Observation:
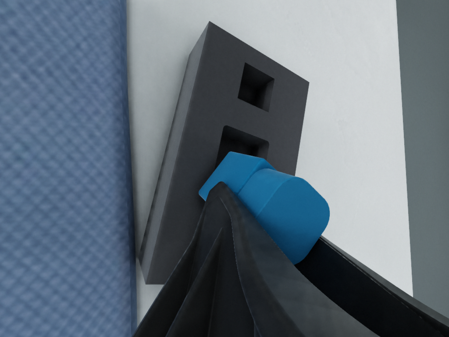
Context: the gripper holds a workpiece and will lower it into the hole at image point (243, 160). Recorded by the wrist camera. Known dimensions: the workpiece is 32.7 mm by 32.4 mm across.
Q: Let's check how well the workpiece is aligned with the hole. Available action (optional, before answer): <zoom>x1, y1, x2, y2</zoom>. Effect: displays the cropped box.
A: <zoom>90, 40, 350, 300</zoom>
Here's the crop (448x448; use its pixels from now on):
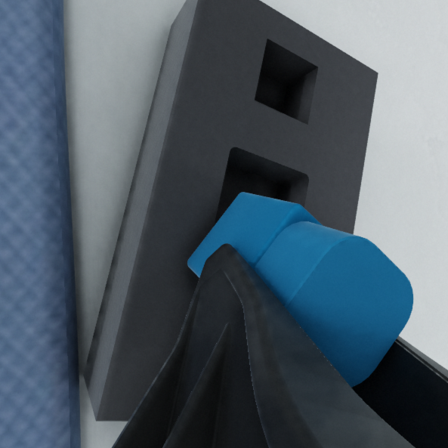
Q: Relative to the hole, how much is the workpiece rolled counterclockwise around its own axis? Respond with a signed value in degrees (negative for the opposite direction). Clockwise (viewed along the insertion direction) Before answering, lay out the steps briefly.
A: Across its leading end, its midline runs from (219, 289) to (273, 217)
Matched to the hole, that would run from (234, 295) to (259, 209)
So it's rolled about 23° clockwise
Answer: -23
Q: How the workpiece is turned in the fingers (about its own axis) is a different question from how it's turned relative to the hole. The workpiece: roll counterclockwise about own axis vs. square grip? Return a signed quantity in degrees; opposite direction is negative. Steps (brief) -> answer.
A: Across its leading end, its midline runs from (219, 289) to (273, 217)
Square in the fingers, that would run from (229, 294) to (264, 211)
So it's rolled about 15° clockwise
Answer: -15
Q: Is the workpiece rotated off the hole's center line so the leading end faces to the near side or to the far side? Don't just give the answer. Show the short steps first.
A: Leading end at (247, 253)
50 mm back along its center line: (329, 300)
If it were straight, that would be at (351, 261)
The difference has a component of 20.4 px to the near side
At about 3.23 px/mm, that's 20.4 / 3.23 = 6.3 mm
Its tail end leans asin(6.3 / 50) = 7° that way, so its leading end points to the far side
Answer: far side
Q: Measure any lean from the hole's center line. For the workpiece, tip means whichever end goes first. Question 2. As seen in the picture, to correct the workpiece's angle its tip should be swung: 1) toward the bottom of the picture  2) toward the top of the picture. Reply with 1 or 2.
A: 1
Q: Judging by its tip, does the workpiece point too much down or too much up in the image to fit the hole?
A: up
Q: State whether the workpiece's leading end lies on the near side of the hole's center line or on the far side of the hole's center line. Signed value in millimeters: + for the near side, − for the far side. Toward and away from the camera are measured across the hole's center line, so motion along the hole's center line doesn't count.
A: 11.5
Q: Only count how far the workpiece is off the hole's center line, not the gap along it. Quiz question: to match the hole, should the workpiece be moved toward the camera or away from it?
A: Away from it
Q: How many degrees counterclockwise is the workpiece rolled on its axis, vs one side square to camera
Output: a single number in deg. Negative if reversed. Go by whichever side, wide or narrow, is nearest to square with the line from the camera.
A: -8
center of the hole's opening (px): (263, 207)
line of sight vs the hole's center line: 33 degrees
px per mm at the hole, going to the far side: 2.2
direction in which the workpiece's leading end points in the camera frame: [-0.34, -0.14, 0.93]
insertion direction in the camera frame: [-0.46, 0.04, 0.89]
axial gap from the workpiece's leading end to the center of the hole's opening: 5.7 mm
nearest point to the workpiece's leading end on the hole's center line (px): (272, 206)
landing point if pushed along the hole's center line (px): (239, 252)
